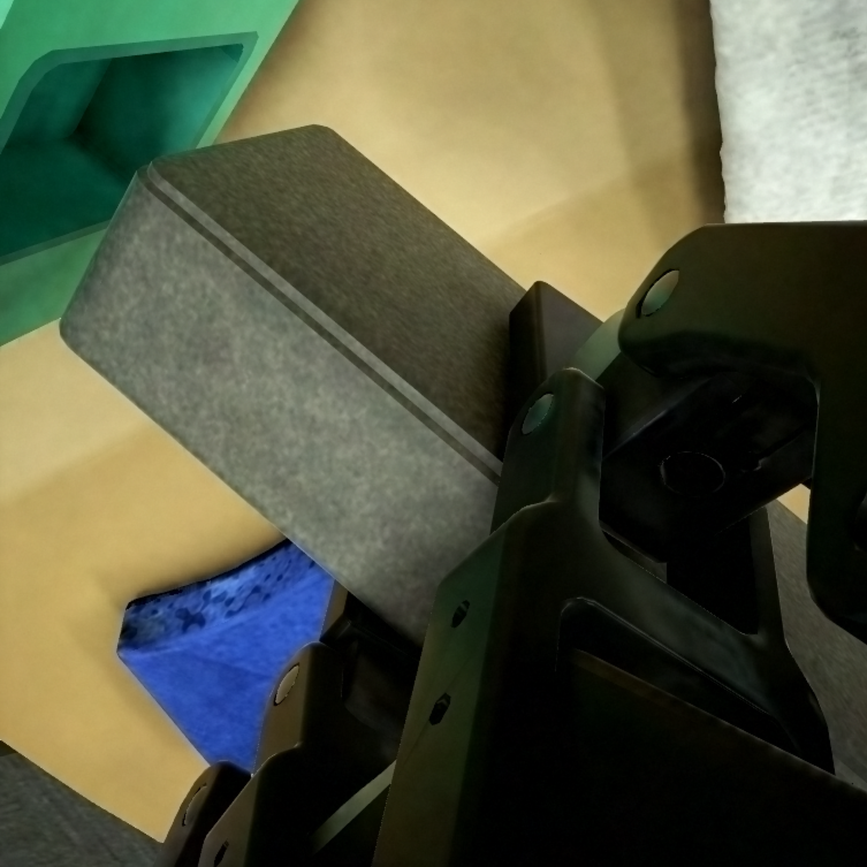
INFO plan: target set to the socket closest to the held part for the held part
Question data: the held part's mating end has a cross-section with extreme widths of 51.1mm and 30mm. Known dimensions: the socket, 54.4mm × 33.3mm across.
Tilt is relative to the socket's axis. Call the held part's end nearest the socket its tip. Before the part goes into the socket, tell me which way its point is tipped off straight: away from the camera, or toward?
Away
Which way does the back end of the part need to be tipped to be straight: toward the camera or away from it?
The back end needs to be tipped away from the camera.
